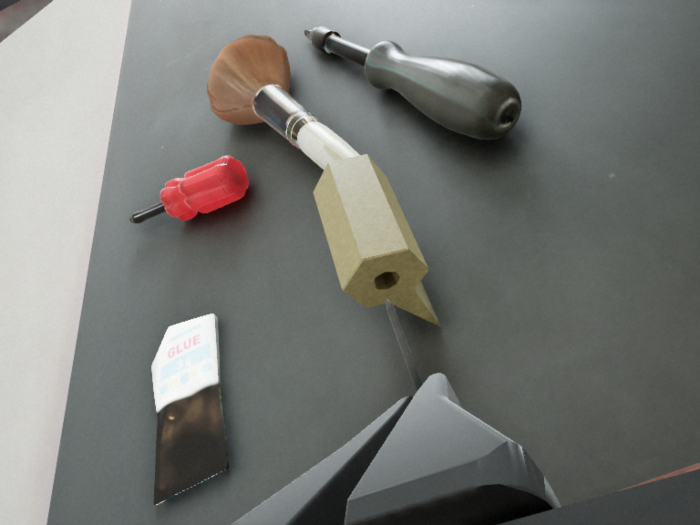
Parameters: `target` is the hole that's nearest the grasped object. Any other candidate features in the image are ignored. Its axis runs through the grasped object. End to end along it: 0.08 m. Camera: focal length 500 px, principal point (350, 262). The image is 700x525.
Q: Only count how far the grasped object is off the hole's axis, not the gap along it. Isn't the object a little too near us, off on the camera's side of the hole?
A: Yes
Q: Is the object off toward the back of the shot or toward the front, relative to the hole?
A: Toward the front
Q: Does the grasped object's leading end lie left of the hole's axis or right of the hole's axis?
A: Left
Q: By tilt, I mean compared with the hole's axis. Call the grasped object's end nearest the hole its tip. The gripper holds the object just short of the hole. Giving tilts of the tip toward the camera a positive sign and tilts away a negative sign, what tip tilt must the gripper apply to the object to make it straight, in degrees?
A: -14.5°
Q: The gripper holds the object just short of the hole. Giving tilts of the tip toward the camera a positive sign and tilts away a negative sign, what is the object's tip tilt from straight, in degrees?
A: +14.5°
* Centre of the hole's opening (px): (386, 280)
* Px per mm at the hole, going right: 3.4
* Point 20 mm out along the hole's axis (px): (407, 337)
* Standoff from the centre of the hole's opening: 9.6 mm
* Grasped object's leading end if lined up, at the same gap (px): (396, 306)
